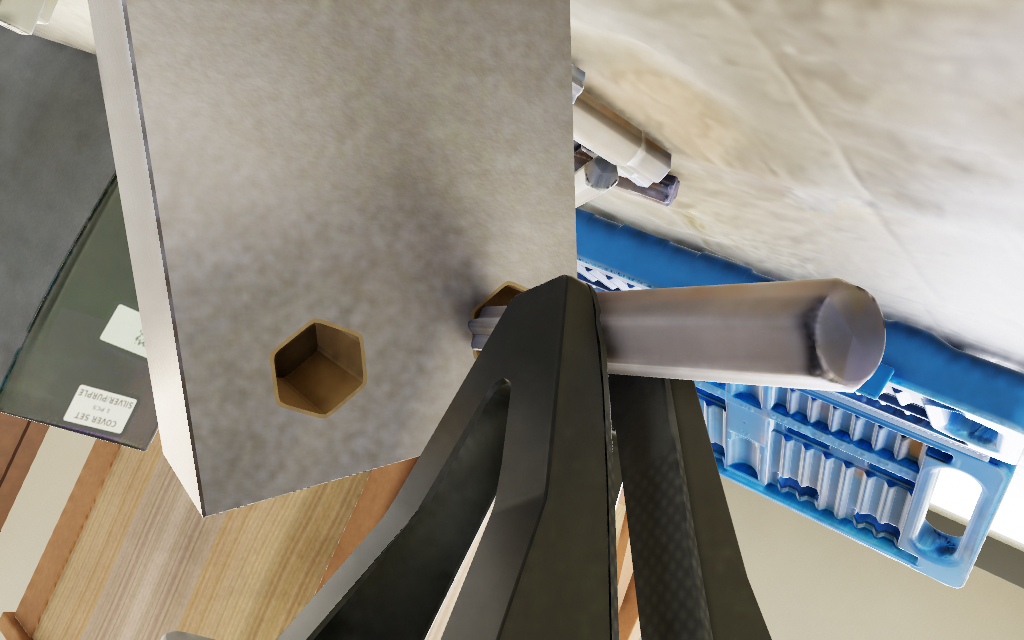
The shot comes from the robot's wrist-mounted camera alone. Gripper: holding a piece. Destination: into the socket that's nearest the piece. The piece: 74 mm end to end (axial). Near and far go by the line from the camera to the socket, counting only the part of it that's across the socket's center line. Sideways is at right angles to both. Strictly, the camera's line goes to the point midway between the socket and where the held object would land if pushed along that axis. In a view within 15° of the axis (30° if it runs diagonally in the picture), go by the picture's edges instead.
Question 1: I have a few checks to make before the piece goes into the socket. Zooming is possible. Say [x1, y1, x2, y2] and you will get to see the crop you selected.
[380, 250, 620, 490]
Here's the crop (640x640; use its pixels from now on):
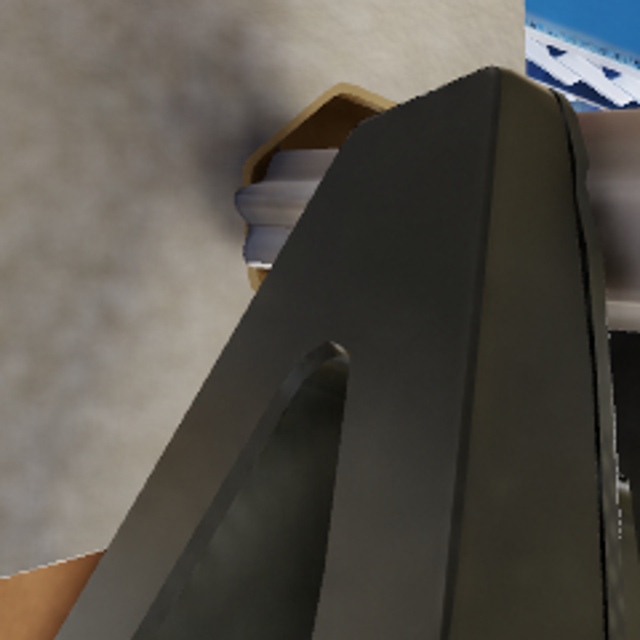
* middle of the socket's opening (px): (346, 205)
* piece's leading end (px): (287, 217)
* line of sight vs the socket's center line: 34 deg
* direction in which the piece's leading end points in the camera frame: [-0.48, 0.01, 0.88]
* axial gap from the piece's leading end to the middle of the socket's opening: 1.0 mm
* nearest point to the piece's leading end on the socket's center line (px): (355, 208)
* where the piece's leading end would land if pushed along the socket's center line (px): (278, 214)
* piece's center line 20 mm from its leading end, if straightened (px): (469, 302)

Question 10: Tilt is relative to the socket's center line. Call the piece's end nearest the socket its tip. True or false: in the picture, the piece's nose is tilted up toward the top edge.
False

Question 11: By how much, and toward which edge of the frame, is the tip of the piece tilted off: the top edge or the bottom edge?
11° toward the bottom edge

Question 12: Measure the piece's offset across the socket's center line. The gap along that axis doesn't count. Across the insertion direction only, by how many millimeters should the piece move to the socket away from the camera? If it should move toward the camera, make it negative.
+4.3 mm

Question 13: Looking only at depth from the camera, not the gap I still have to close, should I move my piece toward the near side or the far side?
Toward the far side.

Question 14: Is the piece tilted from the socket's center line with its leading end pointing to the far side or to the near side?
far side

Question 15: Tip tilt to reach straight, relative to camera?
8° toward the camera.
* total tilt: 14 deg
